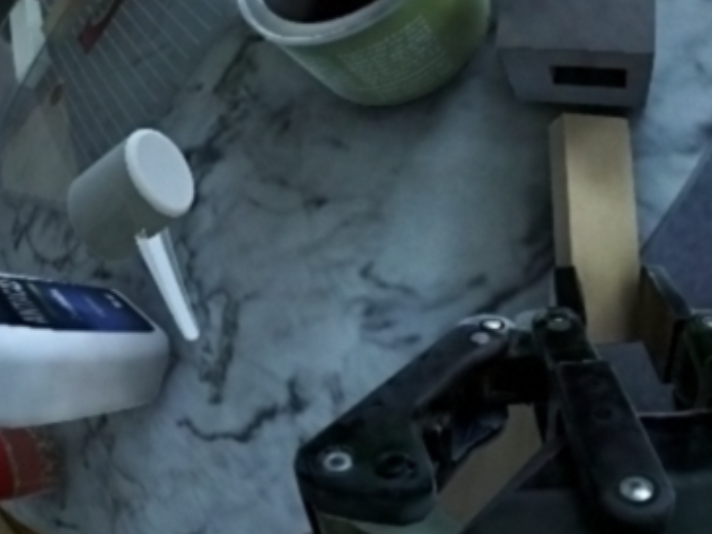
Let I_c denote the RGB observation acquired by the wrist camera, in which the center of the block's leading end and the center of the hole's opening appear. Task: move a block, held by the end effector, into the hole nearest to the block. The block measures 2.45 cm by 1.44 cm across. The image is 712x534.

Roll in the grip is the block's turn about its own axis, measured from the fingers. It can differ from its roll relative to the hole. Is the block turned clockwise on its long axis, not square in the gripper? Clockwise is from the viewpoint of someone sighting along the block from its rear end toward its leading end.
Yes
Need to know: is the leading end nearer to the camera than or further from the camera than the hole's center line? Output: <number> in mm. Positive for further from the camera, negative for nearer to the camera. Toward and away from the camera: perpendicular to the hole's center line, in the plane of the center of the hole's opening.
7.8
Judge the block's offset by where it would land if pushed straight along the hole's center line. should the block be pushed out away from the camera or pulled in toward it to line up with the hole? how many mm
pulled in toward the camera, 7.8 mm
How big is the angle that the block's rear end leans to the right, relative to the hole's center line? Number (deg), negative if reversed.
8
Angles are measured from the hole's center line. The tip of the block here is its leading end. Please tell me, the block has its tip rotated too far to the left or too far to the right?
Too far to the left.
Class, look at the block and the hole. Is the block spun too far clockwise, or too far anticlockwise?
clockwise
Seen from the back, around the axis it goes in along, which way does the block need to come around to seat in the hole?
Counterclockwise
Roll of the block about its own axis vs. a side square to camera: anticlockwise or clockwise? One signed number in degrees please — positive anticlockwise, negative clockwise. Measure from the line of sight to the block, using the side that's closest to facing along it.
-25
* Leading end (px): (587, 121)
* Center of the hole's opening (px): (588, 77)
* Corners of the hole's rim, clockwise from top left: (548, 65), (627, 69), (626, 88), (552, 84)
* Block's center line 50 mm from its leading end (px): (597, 266)
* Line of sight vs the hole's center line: 66°
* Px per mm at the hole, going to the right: 2.9
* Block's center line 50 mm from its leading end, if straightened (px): (576, 266)
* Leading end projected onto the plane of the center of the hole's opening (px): (590, 86)
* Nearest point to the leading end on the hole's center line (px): (586, 113)
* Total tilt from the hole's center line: 8°
